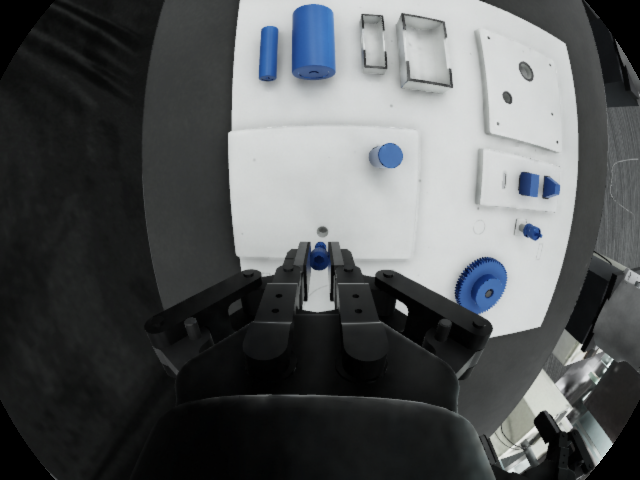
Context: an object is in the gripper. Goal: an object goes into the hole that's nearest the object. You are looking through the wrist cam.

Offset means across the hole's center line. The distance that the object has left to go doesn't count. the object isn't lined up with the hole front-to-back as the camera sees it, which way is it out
back, away from the camera
